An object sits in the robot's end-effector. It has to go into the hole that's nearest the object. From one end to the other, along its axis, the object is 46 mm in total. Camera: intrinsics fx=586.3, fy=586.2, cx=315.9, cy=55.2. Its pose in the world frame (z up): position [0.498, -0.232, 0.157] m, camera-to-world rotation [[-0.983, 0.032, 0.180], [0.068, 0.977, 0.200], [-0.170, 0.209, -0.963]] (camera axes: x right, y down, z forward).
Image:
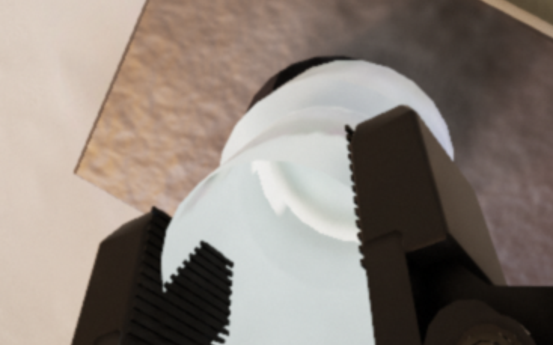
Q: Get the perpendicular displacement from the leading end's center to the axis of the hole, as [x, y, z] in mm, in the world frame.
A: [4.5, 1.3, 0.0]

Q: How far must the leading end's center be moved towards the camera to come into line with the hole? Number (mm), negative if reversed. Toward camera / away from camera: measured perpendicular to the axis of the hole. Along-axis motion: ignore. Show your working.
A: Leading end at x=352, y=157, hole at x=333, y=154
Gap along the axis ≈ 4.8 mm
Pushed straight in, it lands at x=355, y=148
Its miss has a component of 13.3 px nearer to the camera
Scale that way ≈ 4.75 px/mm
Offset = 13.3 / 4.75 = 2.8 mm
=> -2.8

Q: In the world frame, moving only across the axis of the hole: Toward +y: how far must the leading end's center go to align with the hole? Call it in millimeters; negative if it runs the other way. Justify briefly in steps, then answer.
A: Move to the right ≈ -3.8 mm, along [-0.93, 0.36, 0.00]
Move further from the camera ≈ 2.8 mm, along [0.36, 0.93, 0.00]
y: -3.8 × 0.36 + 2.8 × 0.93 = 1.2 mm
=> 1.2

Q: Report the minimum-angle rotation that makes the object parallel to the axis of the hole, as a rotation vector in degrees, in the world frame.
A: [-2, -4, 0]

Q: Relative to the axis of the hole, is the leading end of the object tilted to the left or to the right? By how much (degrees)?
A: Right, 5°

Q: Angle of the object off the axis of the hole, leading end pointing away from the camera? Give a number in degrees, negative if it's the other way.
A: 1

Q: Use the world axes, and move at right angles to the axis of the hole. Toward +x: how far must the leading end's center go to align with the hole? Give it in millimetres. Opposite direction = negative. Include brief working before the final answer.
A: Move to the right ≈ -3.8 mm, along [-0.93, 0.36, 0.00]
Move further from the camera ≈ 2.8 mm, along [0.36, 0.93, 0.00]
x: -3.8 × -0.93 + 2.8 × 0.36 = 4.5 mm
=> 4.5
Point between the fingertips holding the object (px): x=281, y=188
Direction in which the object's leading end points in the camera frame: [0.25, -0.17, 0.95]
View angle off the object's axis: 22°
